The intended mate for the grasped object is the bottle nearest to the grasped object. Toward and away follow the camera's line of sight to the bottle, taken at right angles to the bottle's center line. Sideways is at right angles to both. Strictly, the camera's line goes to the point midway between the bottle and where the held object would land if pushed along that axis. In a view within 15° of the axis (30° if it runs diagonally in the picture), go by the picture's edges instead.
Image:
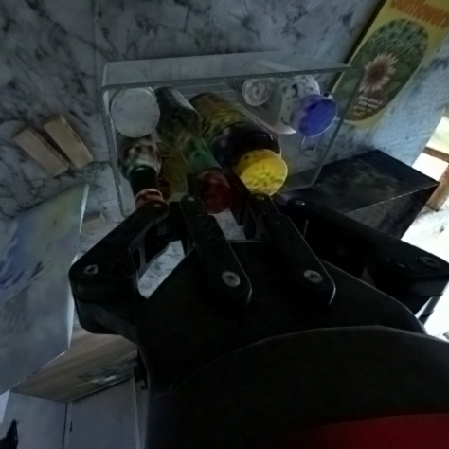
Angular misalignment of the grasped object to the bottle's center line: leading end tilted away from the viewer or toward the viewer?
away

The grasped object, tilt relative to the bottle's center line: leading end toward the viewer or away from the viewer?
away

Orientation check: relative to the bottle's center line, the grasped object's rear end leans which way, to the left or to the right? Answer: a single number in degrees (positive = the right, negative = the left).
-6

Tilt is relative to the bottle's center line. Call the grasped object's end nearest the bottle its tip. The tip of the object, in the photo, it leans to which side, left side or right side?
right

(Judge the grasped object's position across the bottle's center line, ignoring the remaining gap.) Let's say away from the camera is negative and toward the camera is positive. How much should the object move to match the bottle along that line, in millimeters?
-3.1 mm

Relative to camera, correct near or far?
Far
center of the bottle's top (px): (211,178)
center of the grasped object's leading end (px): (209,185)
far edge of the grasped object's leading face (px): (217,197)
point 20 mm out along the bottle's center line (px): (222,195)
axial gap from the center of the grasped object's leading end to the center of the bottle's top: 0.89 cm
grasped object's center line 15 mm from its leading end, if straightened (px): (218,199)
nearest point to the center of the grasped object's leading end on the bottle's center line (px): (216,185)
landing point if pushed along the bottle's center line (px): (205,178)
